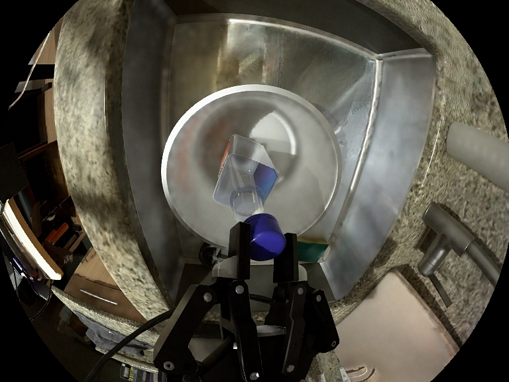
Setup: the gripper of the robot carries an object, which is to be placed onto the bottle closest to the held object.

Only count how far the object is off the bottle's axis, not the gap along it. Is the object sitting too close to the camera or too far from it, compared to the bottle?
Too far
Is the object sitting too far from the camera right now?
Yes
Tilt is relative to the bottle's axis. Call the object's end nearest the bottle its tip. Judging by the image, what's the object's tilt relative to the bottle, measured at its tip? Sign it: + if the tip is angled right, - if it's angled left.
-6.0°
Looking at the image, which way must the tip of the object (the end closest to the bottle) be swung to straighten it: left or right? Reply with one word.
right
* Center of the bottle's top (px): (248, 214)
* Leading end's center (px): (259, 229)
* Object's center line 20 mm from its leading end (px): (265, 247)
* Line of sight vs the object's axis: 44.1°
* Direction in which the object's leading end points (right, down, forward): [-0.20, -0.49, 0.85]
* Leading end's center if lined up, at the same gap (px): (249, 223)
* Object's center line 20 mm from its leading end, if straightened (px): (262, 247)
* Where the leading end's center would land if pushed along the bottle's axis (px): (258, 220)
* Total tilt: 6.6°
